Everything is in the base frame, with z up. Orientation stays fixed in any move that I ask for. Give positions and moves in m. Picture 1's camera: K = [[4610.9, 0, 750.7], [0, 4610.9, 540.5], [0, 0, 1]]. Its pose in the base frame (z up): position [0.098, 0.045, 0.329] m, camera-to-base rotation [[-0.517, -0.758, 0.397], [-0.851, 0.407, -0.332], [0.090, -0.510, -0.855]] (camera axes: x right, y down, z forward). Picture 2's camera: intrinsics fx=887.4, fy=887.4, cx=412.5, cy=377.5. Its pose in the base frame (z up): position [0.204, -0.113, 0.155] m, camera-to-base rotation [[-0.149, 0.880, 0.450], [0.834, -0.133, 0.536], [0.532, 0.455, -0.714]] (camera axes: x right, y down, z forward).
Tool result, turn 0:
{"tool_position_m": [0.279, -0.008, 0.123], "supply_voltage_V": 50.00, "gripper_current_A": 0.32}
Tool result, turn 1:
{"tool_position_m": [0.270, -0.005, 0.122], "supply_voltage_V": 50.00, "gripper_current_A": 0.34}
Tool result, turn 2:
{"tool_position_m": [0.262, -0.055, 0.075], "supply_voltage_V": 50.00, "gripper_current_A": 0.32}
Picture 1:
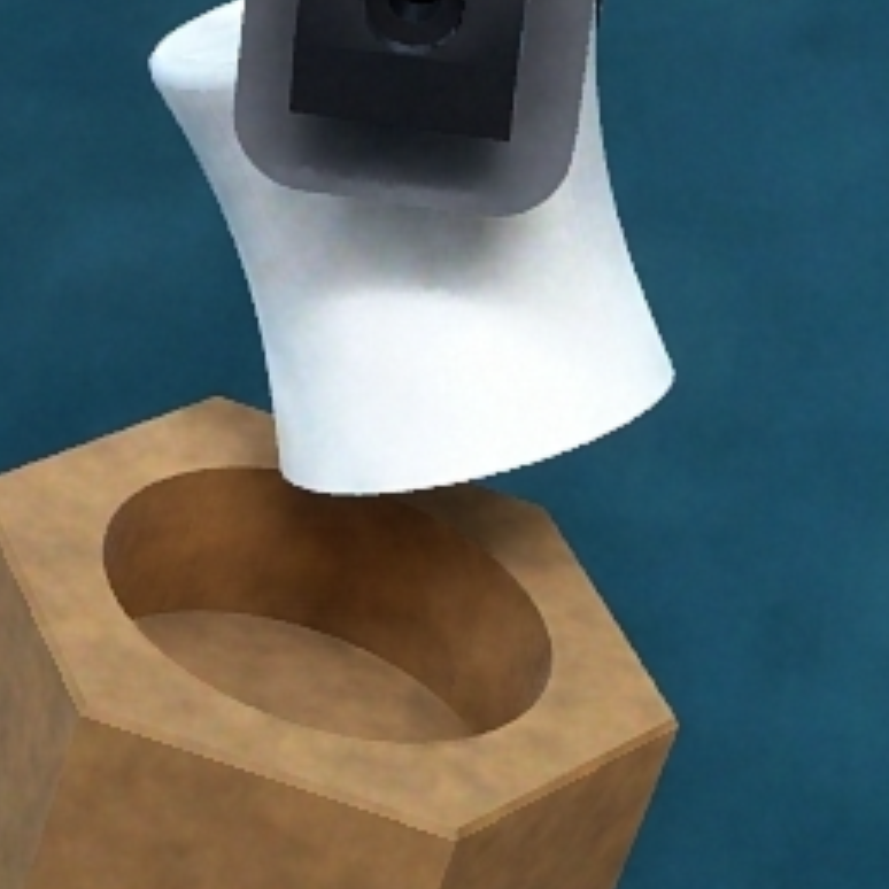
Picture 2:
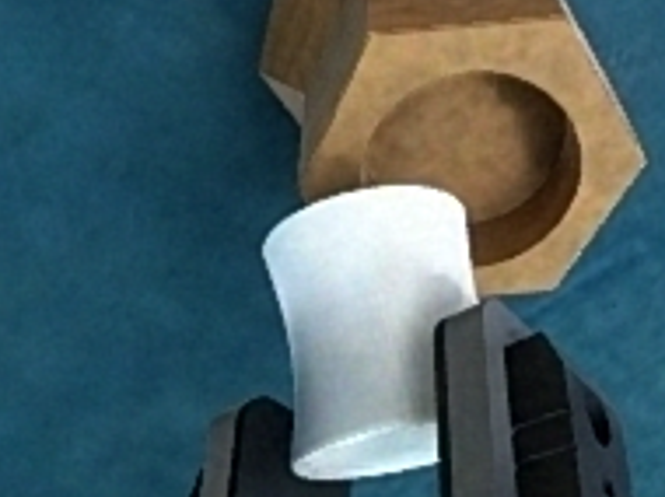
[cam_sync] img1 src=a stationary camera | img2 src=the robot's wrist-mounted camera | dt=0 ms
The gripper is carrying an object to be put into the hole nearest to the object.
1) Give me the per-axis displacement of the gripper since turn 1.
[-0.008, -0.050, -0.047]

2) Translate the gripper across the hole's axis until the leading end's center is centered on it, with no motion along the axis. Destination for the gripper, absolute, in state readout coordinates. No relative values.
[0.256, -0.043, 0.083]
